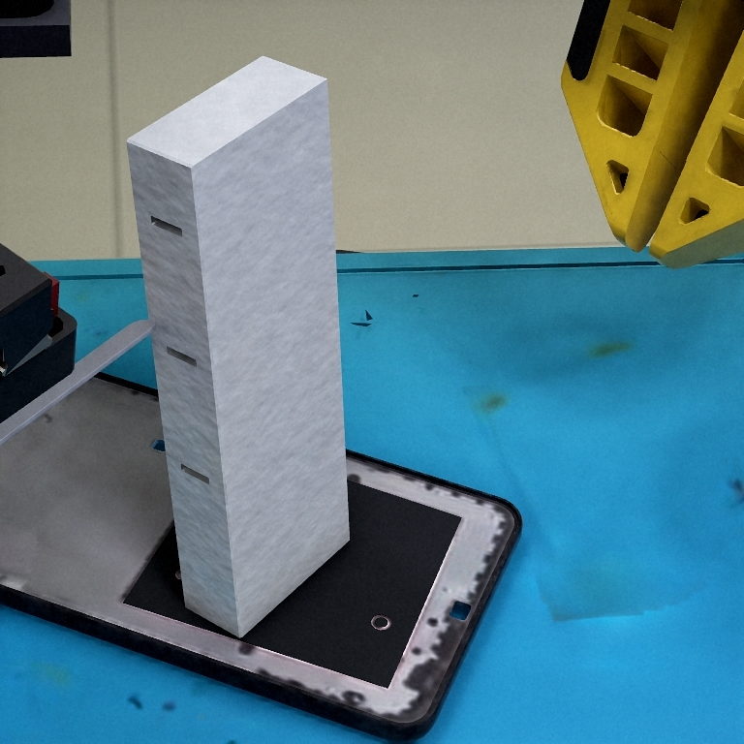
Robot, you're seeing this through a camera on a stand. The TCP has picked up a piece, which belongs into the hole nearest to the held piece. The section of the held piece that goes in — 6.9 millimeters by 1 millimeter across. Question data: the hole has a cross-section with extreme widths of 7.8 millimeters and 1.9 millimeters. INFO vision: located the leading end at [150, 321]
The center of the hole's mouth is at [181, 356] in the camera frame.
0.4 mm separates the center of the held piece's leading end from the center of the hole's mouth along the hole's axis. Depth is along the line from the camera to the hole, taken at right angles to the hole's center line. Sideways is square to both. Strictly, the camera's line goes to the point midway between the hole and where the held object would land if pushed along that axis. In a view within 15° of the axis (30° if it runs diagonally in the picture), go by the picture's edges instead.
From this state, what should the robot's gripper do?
Roll the piece 17° clockwise, as seen from its back end. Shift the piece 9.2 mm toward the bottom of the picture and 0.9 mm nearer to the camera. Then push it straight in.
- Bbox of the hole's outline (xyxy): [166, 345, 196, 367]
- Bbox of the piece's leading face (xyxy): [139, 318, 161, 324]
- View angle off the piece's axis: 57°
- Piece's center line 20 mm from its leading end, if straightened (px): [78, 372]
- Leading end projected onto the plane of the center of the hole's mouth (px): [151, 320]
